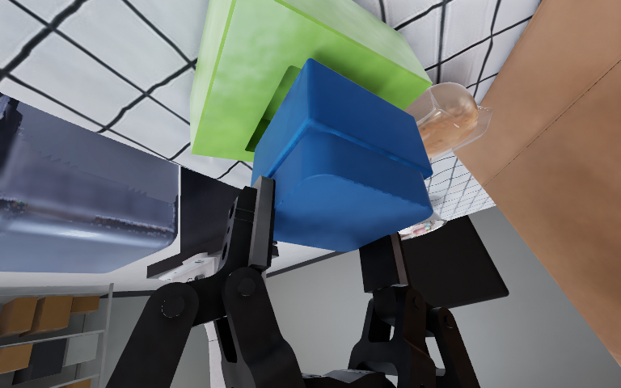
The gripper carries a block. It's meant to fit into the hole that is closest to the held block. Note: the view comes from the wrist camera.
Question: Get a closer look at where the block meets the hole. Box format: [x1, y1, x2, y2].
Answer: [180, 0, 520, 340]
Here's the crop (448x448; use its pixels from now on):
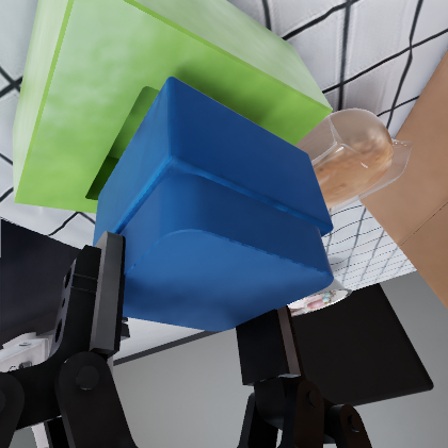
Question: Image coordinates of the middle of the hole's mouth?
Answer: (173, 167)
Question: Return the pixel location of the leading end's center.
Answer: (196, 175)
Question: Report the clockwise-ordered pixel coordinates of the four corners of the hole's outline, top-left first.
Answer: (144, 84), (270, 134), (190, 215), (84, 198)
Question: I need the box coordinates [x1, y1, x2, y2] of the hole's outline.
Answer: [84, 84, 270, 215]
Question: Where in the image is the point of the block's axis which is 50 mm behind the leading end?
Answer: (206, 283)
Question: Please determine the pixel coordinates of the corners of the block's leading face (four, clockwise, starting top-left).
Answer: (169, 71), (309, 152), (212, 234), (97, 195)
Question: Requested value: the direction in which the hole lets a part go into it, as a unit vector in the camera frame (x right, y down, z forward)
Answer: [-0.22, -0.88, 0.42]
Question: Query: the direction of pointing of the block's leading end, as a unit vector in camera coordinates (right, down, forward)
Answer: [-0.02, -0.86, 0.51]
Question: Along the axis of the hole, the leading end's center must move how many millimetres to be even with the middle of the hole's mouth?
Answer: 16.7 mm
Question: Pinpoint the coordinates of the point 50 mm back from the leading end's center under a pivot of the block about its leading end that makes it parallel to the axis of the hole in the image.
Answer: (232, 285)
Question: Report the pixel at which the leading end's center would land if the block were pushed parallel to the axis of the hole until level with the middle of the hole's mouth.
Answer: (186, 146)
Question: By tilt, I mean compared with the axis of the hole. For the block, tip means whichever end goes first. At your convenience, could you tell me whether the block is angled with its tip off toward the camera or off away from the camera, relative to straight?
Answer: Away
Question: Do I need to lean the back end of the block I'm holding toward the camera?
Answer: No.
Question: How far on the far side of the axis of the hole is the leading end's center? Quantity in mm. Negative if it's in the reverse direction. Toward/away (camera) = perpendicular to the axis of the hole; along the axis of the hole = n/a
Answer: -10.8
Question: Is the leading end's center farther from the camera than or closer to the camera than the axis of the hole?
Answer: Closer
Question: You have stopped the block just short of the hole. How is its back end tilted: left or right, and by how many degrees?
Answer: Left, 9.9°
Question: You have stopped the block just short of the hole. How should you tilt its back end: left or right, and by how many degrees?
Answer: Right, 9.9°
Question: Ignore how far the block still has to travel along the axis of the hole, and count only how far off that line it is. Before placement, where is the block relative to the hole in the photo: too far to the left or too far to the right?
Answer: It's too far to the right.
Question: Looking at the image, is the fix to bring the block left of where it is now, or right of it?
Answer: The fix is to bring it left.
